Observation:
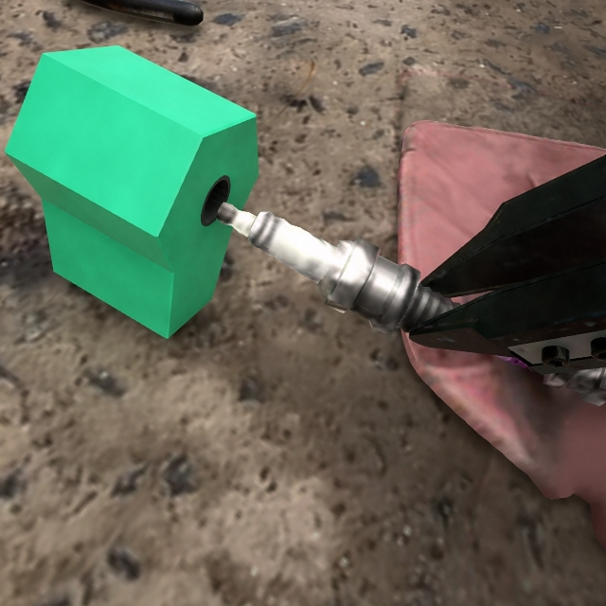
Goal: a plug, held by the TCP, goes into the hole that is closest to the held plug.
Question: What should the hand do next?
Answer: Tilt the plug's rear end 10° nearer to the camera, pivoting on its leading end. Move the plug 2 mm toward the top of the picture and 1 mm further from the camera. Then slide it straight in.
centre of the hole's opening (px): (216, 201)
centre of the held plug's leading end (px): (220, 210)
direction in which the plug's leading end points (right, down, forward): [-0.89, -0.45, -0.03]
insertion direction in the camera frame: [-0.87, -0.48, 0.14]
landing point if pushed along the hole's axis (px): (212, 206)
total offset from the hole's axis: 2 mm
